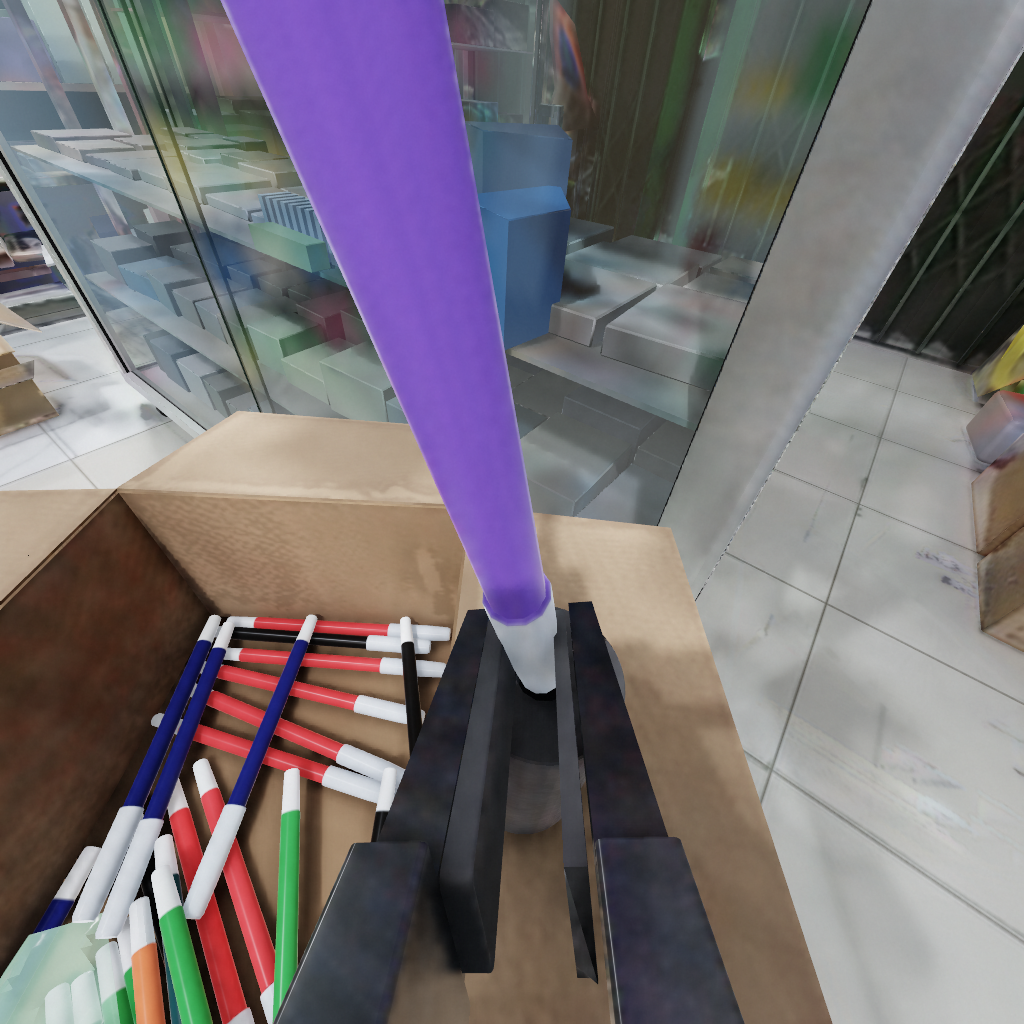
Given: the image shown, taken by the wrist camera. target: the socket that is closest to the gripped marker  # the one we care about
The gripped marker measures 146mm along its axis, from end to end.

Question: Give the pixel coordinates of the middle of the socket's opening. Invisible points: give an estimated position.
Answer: (543, 673)
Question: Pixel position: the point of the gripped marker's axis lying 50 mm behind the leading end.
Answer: (505, 555)
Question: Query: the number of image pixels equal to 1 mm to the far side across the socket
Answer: 4.5
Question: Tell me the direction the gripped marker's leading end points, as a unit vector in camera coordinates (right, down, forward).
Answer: [0.14, 0.57, 0.81]
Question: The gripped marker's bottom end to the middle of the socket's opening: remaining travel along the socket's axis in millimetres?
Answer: 1 mm
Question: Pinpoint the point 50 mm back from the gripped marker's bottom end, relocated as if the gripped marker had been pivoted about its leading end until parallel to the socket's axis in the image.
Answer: (579, 497)
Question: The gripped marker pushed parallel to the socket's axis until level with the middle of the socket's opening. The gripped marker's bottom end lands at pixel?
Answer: (540, 676)
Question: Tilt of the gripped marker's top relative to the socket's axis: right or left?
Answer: left
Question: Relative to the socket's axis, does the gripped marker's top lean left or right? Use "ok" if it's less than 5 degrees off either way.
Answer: left
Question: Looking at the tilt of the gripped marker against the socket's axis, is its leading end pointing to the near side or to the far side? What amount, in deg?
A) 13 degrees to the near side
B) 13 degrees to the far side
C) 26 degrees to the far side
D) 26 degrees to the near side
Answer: B
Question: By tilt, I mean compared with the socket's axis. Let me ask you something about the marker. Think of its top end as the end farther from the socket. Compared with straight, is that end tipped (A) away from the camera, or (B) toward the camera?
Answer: B
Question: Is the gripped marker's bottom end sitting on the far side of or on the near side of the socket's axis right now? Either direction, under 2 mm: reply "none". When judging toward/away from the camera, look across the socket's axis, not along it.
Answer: none
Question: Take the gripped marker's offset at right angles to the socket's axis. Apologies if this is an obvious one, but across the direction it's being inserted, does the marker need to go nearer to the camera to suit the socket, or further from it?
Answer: further
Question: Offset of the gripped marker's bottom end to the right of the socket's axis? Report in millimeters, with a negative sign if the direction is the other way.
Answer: 0
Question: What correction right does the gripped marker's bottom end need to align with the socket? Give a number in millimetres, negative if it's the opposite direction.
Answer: 0
